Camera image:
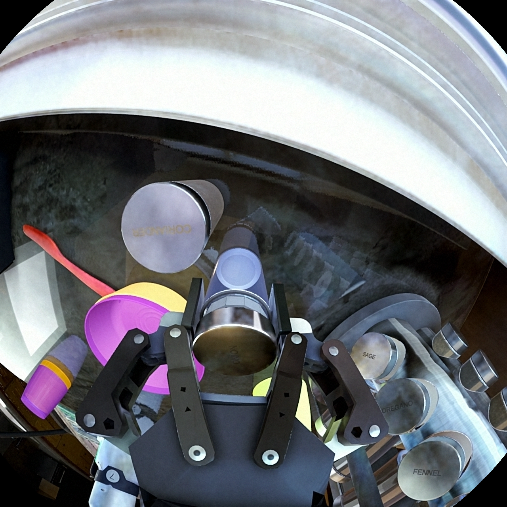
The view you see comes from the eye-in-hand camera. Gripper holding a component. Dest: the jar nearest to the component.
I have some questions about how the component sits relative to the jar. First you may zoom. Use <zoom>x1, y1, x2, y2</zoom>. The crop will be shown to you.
<zoom>180, 260, 300, 380</zoom>
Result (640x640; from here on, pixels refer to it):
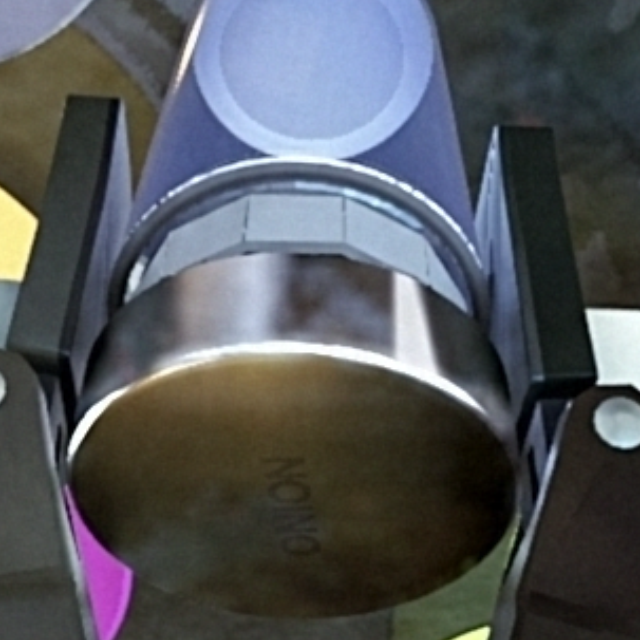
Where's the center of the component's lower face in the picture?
(296, 409)
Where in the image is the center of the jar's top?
(295, 385)
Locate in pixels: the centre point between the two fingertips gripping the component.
(308, 151)
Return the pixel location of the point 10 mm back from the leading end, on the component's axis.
(293, 485)
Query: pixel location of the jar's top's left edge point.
(117, 373)
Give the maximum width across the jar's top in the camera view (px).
353
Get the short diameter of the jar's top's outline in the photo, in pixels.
267
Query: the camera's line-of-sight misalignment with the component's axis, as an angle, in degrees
48.3
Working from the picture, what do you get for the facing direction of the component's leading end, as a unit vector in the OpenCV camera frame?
[-0.03, -0.45, 0.89]
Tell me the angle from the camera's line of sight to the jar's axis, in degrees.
39.8
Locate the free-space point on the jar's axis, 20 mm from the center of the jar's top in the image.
(290, 521)
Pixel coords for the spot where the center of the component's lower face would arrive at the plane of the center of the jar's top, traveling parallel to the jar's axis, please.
(297, 385)
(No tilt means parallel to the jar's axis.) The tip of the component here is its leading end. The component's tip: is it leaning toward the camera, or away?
toward
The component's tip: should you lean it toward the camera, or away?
away
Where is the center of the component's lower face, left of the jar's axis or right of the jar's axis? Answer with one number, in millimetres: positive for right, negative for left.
0.1
